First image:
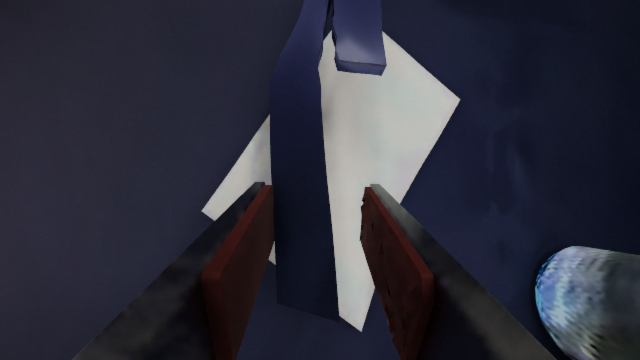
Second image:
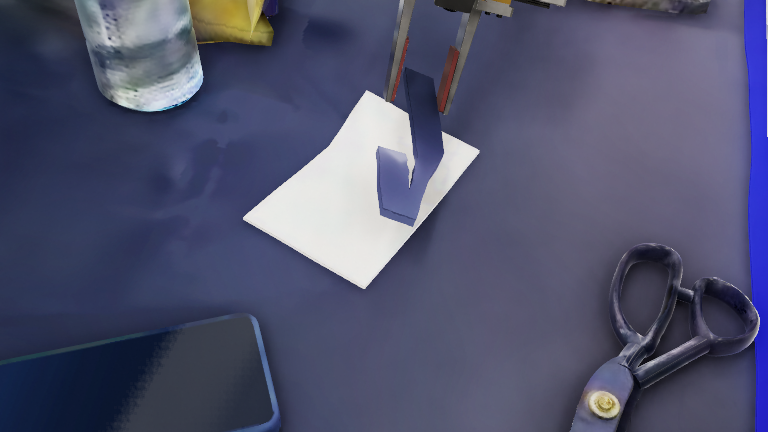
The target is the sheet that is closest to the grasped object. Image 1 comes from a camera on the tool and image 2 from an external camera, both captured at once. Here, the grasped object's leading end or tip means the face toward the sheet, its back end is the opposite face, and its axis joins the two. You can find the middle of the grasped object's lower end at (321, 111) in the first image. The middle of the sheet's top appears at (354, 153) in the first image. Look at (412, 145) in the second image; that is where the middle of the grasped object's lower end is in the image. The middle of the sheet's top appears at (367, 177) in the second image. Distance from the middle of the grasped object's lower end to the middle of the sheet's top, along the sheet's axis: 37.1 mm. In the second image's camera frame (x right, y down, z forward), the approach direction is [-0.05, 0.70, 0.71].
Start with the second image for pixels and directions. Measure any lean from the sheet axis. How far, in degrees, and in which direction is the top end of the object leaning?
13° to the right

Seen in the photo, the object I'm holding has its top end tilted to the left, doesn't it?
No

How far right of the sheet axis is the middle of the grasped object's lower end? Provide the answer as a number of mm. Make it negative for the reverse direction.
29

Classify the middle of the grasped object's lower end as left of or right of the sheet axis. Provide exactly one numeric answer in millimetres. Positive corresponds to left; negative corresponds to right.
-29

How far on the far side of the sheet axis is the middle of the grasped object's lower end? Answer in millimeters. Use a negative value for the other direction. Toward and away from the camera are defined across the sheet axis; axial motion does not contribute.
-6

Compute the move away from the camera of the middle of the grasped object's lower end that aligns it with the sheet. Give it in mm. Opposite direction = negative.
6
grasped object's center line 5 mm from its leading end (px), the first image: (321, 106)
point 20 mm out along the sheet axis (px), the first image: (368, 145)
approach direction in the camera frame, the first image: [-0.22, 0.10, 0.97]
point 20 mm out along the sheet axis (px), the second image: (367, 155)
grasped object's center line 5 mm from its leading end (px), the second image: (414, 139)
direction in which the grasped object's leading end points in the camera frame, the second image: [-0.27, 0.67, 0.70]
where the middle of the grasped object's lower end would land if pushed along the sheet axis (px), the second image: (408, 186)
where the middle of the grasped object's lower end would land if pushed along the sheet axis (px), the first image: (306, 138)
